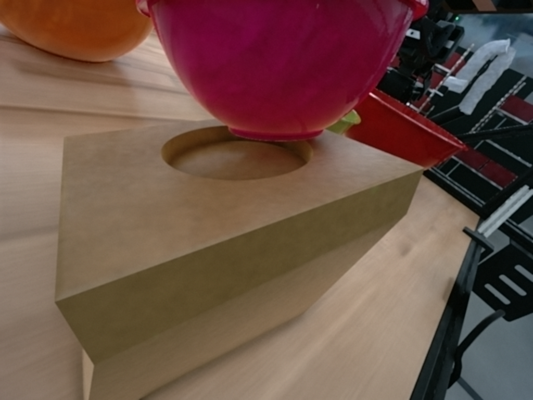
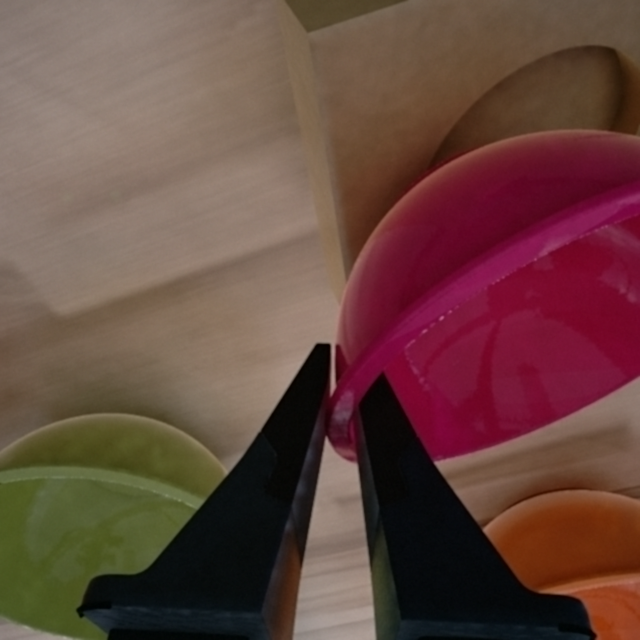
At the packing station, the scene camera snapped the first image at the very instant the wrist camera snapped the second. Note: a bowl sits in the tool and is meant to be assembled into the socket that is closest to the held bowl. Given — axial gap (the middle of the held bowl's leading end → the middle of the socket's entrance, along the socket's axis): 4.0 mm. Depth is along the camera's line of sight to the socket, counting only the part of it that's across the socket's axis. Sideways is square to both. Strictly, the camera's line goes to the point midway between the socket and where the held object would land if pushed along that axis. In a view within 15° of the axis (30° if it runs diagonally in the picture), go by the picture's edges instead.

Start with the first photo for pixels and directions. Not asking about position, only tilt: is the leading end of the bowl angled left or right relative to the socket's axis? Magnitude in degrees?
1 degree right
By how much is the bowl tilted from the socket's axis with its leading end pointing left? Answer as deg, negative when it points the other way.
-1
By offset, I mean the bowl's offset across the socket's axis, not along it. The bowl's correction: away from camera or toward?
Toward the camera.
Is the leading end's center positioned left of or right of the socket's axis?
right
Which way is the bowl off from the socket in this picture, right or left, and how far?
Right, 18.7 mm
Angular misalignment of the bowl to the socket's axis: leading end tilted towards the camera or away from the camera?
towards
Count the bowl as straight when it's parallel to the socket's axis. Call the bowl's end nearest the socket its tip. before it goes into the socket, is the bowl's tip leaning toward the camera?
yes
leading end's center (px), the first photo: (275, 128)
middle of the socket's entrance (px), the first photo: (238, 146)
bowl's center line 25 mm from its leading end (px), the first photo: (277, 77)
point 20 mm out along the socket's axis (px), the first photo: (238, 103)
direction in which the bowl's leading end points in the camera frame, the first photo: [-0.02, 0.89, 0.46]
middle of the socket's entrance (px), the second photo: (530, 167)
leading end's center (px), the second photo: (459, 214)
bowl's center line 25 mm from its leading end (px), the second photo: (501, 279)
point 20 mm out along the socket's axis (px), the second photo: (570, 210)
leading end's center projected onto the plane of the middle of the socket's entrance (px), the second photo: (453, 206)
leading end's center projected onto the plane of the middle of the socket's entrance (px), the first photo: (275, 136)
